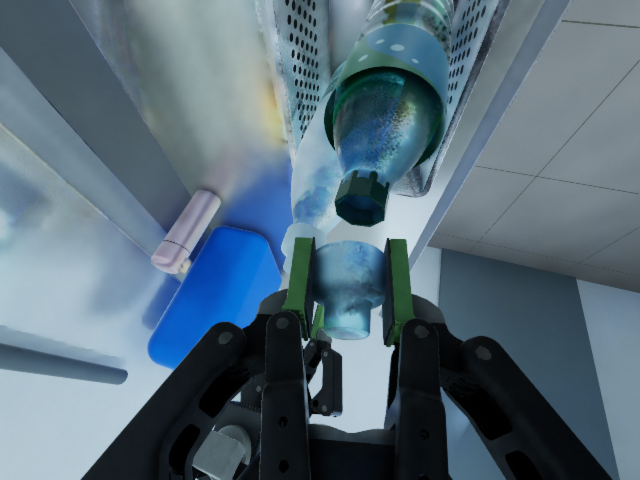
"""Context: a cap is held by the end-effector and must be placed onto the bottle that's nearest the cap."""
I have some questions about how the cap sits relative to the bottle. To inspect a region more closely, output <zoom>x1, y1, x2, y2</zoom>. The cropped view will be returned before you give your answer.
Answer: <zoom>190, 160, 420, 390</zoom>
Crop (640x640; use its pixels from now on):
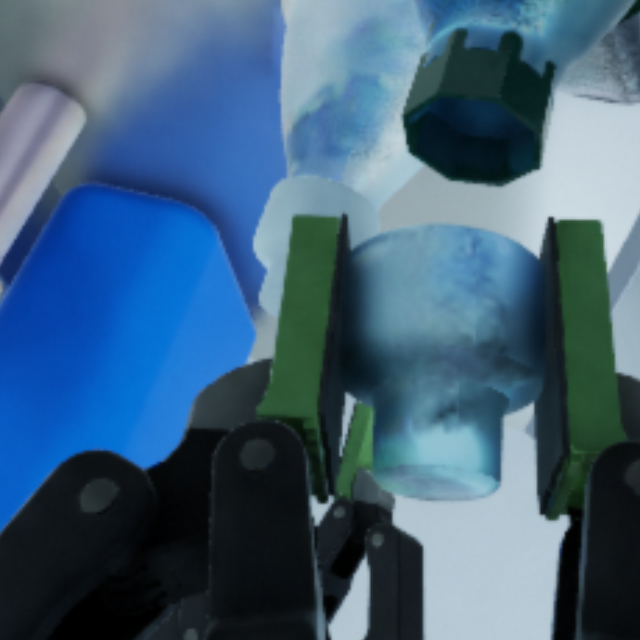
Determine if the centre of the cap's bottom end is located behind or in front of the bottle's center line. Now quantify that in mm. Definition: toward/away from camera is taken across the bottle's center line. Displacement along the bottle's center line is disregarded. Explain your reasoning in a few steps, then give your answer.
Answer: Leading end at [442, 273], bottle at [471, 142]
Gap along the axis ≈ 32.4 mm
Pushed straight on, it lands at [479, 130]
Its miss has a component of 13.4 px toward the viewer
Scale that way ≈ 3.25 px/mm
Offset = 13.4 / 3.25 = 4.1 mm
So: In front, 4.1 mm
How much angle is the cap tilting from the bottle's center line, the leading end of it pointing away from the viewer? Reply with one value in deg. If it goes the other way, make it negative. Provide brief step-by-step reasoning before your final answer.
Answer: If it were straight, the cap would be seen about 62° from end-on
It's seen about 61° from end-on
Its rear end leans 62 - 61 = 1° toward the viewer, so its leading end points away from the viewer
So: 1
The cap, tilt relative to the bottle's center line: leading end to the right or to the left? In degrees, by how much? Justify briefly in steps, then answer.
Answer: Leading end at [442, 273]
30 mm back along its center line: [436, 448]
If it were straight, that would be at [398, 442]
The difference has a component of 38.3 px to the right
At about 6.68 px/mm, that's 38.3 / 6.68 = 5.7 mm
Its rear end leans asin(5.7 / 30) = 11° that way, so its leading end points to the left
So: Left, 11 degrees
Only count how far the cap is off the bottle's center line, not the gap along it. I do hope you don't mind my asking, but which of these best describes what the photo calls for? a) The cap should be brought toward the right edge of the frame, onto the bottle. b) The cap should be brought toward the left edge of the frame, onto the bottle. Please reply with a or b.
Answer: b
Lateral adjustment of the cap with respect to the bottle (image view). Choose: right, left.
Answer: Left
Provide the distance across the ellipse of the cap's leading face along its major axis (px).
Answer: 204 px
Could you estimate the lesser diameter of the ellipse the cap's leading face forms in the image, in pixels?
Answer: 98 px
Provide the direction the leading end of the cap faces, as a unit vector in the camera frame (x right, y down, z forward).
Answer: [0.09, -0.84, 0.53]
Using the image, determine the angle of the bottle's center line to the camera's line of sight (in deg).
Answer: 52 degrees
